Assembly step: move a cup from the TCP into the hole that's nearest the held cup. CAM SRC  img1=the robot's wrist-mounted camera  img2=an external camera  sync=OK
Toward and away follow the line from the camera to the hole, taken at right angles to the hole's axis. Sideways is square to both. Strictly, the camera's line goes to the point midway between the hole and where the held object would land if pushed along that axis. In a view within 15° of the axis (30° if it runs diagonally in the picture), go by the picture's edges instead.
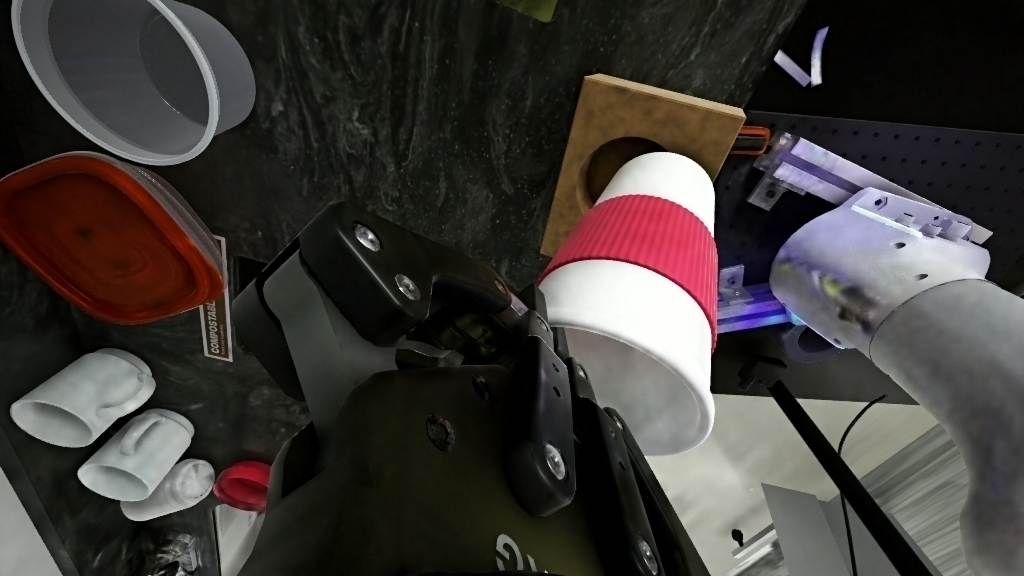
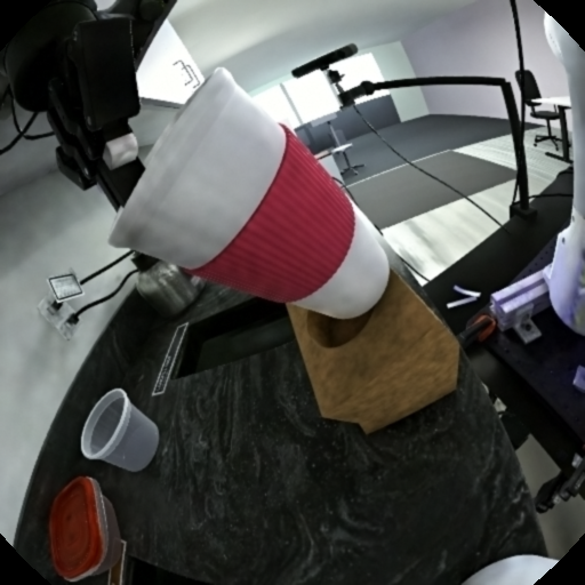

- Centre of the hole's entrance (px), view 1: [626, 191]
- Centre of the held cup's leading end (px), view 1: [658, 198]
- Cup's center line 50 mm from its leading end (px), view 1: [643, 242]
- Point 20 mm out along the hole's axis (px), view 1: [621, 199]
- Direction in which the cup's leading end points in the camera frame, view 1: [0.42, -0.66, 0.63]
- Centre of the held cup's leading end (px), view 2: [350, 277]
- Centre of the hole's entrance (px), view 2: [338, 304]
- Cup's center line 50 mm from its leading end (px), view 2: [311, 249]
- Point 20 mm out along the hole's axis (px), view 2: [322, 293]
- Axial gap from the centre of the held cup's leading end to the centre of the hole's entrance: 7.7 mm
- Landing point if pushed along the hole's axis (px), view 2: [356, 282]
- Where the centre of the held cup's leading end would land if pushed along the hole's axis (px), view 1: [659, 195]
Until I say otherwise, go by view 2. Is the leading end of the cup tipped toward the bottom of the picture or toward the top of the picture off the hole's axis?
Up
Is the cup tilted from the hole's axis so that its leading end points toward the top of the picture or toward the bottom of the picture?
Up
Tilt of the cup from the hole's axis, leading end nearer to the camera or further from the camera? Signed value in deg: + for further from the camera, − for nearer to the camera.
13
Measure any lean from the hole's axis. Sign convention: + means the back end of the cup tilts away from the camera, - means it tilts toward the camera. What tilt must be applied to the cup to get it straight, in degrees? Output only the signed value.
+13
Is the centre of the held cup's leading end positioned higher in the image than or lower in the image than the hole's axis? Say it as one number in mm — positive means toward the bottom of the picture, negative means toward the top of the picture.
-22.7
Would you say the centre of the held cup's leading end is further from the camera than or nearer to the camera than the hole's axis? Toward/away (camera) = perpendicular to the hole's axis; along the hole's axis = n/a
Nearer
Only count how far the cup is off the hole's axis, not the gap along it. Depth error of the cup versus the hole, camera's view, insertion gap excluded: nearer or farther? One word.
nearer
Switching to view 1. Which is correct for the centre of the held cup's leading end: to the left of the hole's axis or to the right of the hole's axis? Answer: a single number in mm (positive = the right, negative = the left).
21.9
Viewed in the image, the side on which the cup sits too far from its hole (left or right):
Right
